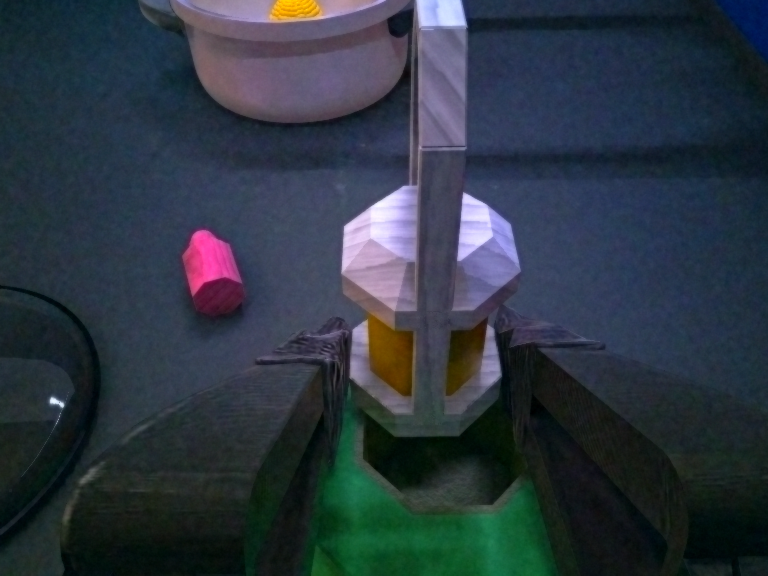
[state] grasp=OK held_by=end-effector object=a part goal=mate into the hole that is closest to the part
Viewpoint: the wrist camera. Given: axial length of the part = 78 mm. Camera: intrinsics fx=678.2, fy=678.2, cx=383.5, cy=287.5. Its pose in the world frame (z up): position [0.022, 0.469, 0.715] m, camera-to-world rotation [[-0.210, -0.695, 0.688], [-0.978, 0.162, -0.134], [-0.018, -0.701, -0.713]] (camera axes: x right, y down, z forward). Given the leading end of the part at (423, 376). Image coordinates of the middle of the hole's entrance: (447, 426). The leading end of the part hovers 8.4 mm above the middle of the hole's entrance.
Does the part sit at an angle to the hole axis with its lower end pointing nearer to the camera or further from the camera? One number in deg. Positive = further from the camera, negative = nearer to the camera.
-1
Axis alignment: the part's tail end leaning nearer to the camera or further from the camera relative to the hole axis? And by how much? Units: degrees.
1° further
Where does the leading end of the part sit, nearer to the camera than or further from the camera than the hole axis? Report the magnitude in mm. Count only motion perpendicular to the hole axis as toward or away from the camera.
6.5 mm further
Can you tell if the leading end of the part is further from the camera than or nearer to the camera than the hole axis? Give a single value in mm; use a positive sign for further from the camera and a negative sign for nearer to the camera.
6.5
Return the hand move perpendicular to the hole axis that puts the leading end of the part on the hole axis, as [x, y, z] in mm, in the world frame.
[-8.0, -3.5, 0.0]
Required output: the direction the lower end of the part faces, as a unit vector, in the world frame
[-0.01, 0.01, -1.00]
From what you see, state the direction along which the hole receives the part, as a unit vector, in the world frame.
[0.00, 0.00, -1.00]
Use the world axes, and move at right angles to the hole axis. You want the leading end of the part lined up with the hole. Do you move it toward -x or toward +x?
-x
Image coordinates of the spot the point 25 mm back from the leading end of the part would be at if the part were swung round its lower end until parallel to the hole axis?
(426, 293)
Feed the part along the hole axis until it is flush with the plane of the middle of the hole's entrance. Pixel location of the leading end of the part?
(422, 399)
